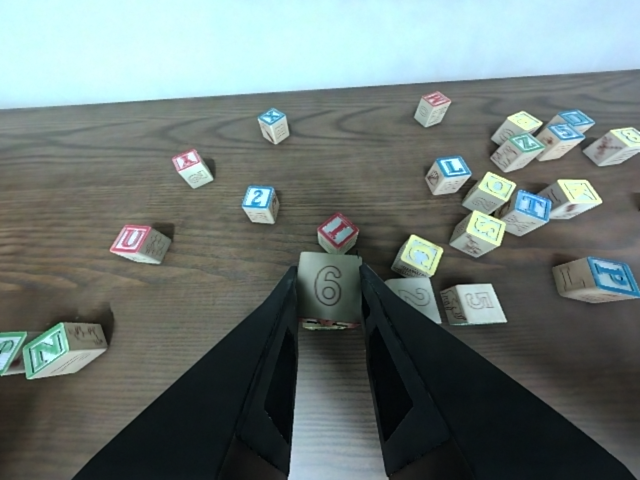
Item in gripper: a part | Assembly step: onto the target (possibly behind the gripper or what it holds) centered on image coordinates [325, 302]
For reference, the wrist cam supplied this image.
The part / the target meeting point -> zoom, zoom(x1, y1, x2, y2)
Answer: zoom(280, 260, 380, 360)
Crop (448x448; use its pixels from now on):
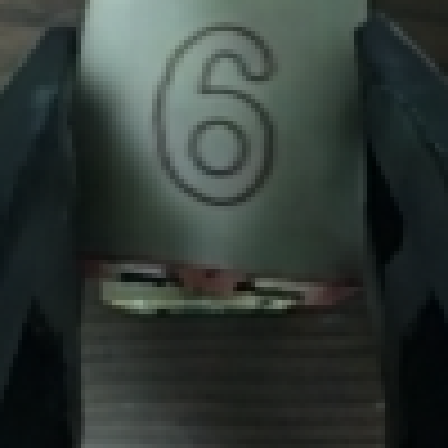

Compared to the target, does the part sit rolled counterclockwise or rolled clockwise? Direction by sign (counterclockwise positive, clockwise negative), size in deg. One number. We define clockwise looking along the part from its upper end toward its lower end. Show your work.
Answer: Across its lower end, its midline runs from (105,155) to (330,178)
Matched to the target, that would run from (104,168) to (330,165)
So it's rolled about 6° clockwise
Answer: -6

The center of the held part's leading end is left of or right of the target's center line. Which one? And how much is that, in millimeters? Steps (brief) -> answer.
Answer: Lower end at (216,166), target at (201,189)
Gap along the axis ≈ 21.1 mm
Pushed straight on, it lands at (216,191)
Its miss has a component of 14.9 px right
Scale that way ≈ 6.61 px/mm
Offset = 14.9 / 6.61 = 2.3 mm
Answer: right, 2.3 mm

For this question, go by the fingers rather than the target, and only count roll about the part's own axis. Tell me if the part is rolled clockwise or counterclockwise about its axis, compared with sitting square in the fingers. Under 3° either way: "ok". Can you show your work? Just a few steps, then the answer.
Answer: Across its lower end, its midline runs from (105,155) to (330,178)
Square in the fingers, that would run from (104,171) to (329,162)
So it's rolled about 8° clockwise
Answer: clockwise

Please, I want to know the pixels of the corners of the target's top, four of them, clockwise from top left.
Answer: (108,90), (292,87), (305,299), (102,300)

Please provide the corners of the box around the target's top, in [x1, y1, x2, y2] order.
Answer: [102, 87, 305, 300]

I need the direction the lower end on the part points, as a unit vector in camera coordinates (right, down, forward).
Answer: [0.04, 0.46, 0.89]

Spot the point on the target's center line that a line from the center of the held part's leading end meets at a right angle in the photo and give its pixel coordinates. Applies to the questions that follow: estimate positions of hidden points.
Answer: (199,164)

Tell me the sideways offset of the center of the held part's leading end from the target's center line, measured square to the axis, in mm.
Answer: 2.3 mm

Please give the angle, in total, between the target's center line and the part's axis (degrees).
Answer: 1°
